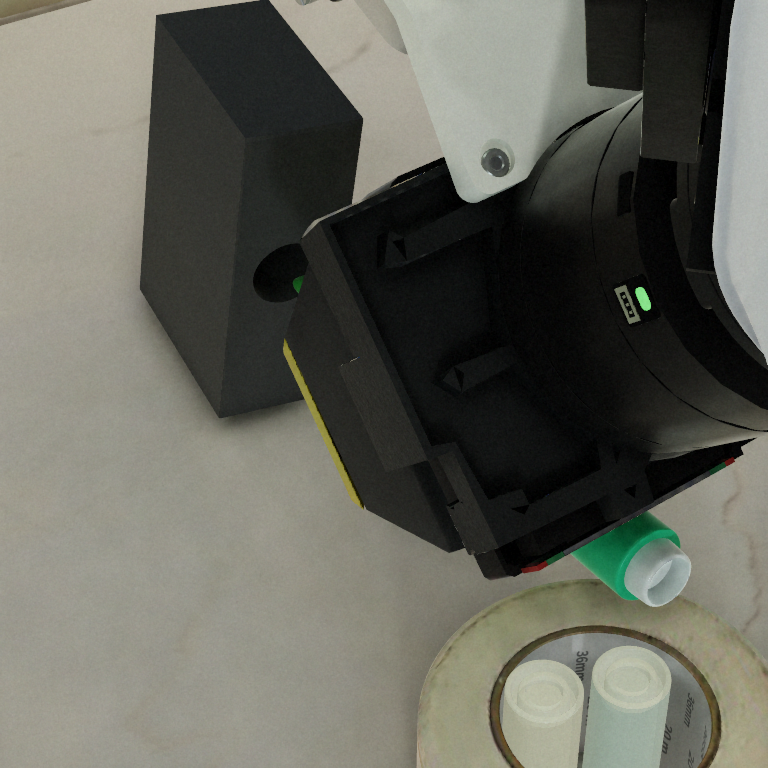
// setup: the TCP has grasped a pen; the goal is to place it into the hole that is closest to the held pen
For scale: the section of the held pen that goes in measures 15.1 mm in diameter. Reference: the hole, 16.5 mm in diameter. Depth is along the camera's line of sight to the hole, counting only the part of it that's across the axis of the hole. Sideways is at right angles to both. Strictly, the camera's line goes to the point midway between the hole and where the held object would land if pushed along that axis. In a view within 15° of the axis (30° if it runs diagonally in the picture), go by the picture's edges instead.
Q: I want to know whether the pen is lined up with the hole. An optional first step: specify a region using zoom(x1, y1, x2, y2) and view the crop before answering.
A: zoom(220, 170, 380, 330)
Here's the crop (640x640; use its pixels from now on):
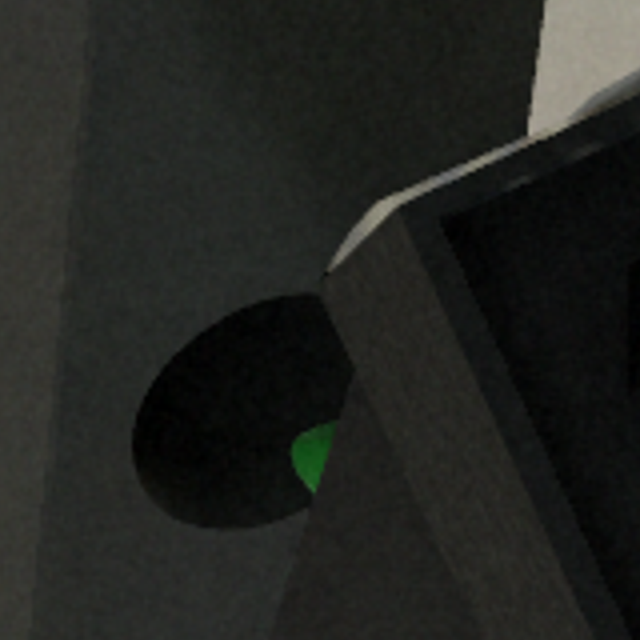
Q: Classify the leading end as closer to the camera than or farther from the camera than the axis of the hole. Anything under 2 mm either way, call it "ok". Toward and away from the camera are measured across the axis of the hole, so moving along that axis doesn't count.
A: Closer
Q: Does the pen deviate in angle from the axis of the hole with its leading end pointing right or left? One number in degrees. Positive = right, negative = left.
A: -11
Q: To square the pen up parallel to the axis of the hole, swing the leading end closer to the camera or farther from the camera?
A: Closer
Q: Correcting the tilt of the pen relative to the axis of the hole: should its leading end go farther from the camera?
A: No
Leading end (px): [319, 432]
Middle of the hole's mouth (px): [266, 412]
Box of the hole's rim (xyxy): [132, 293, 398, 530]
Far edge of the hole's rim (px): [325, 496]
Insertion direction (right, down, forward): [-0.44, -0.62, 0.65]
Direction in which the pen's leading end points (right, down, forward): [-0.57, -0.48, 0.67]
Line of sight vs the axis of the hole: 46 deg
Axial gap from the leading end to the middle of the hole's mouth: 0.64 cm
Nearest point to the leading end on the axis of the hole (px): [313, 479]
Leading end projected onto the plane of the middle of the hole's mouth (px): [272, 365]
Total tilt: 11 deg
